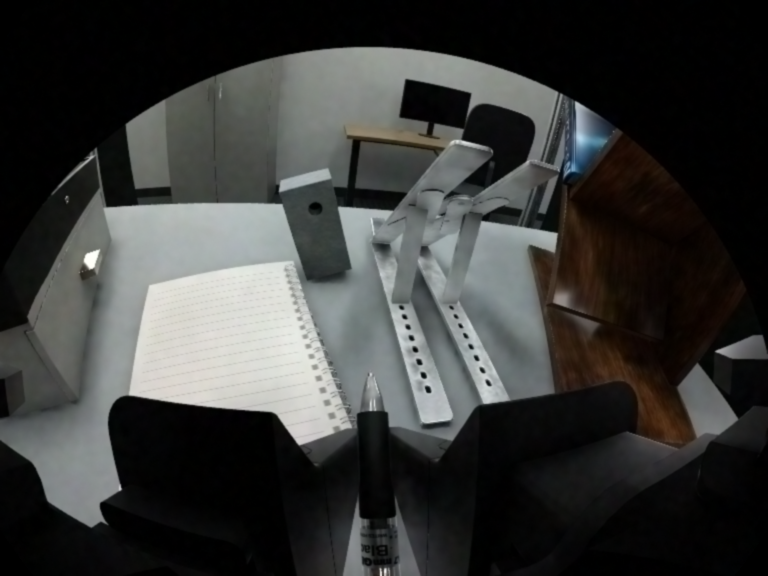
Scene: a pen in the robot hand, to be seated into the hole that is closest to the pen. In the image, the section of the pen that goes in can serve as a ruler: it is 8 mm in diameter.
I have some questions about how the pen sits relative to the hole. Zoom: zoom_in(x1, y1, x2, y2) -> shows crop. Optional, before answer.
zoom_in(190, 190, 520, 520)
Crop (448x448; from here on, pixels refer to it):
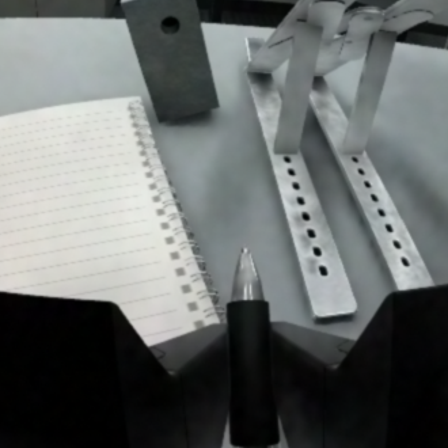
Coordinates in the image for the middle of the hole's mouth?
(170,25)
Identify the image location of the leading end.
(245,244)
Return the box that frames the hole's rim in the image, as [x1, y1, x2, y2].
[160, 16, 179, 34]
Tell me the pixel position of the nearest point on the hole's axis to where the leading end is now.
(211,254)
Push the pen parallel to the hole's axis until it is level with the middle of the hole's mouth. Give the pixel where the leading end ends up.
(186,21)
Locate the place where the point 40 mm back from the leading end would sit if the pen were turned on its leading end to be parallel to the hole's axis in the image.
(285,379)
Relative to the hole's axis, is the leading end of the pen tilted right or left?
Right
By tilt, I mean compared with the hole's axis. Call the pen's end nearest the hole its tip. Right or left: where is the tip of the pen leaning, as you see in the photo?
right
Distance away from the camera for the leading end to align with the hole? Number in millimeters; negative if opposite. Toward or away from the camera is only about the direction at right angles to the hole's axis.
+0.8
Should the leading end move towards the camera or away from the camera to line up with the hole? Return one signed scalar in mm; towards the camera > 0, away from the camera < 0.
-0.8
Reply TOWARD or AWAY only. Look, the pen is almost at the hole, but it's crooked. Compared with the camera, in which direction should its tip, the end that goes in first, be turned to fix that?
AWAY
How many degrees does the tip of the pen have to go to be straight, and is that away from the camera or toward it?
17°, away from the camera
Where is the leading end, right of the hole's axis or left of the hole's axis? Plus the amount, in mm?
Right, 9.6 mm
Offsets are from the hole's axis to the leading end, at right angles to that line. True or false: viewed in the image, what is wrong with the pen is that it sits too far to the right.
True
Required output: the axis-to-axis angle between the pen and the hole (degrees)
21°
